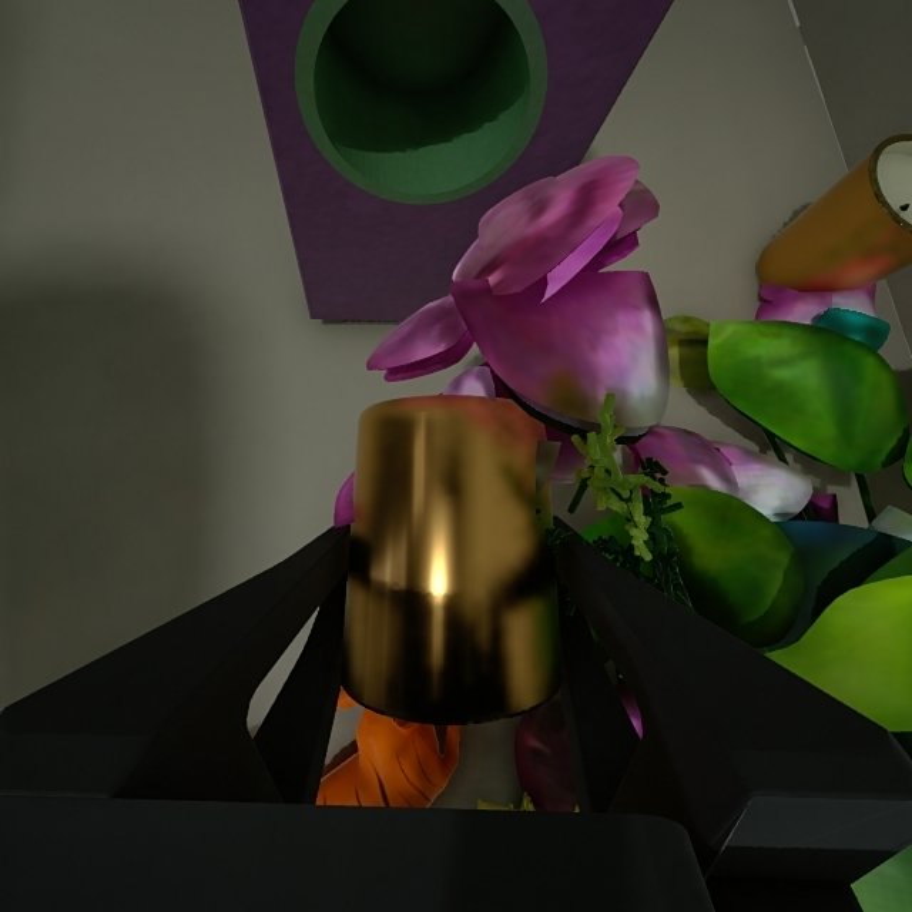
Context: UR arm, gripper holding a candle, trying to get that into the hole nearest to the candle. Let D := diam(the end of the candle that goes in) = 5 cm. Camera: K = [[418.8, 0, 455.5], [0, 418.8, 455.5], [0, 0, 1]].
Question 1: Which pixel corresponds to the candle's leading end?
(452, 413)
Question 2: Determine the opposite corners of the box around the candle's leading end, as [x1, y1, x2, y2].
[360, 392, 545, 427]
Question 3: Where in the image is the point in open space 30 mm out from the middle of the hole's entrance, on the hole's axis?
(434, 218)
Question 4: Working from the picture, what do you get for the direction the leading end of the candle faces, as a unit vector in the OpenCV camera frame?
[0.00, -1.00, 0.09]
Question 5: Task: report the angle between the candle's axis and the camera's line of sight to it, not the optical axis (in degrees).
79
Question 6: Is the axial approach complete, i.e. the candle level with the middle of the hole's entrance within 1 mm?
no
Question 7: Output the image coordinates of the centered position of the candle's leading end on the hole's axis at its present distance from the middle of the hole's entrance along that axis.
(450, 387)
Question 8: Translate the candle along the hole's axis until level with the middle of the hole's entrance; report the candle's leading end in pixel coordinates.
(430, 177)
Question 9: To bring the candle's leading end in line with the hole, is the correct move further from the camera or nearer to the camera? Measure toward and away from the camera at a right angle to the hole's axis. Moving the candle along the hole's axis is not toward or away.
nearer
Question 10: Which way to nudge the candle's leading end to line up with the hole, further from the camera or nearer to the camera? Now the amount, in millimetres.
19.4 mm nearer
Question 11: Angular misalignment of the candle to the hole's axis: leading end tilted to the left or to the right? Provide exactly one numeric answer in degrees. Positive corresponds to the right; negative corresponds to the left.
6
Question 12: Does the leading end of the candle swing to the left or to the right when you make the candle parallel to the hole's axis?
left
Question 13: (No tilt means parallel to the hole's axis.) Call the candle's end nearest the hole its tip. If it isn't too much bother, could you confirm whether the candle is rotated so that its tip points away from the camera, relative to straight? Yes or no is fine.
No
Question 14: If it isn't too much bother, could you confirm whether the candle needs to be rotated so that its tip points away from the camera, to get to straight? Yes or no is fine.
Yes
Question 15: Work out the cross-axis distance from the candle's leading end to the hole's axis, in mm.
19.4
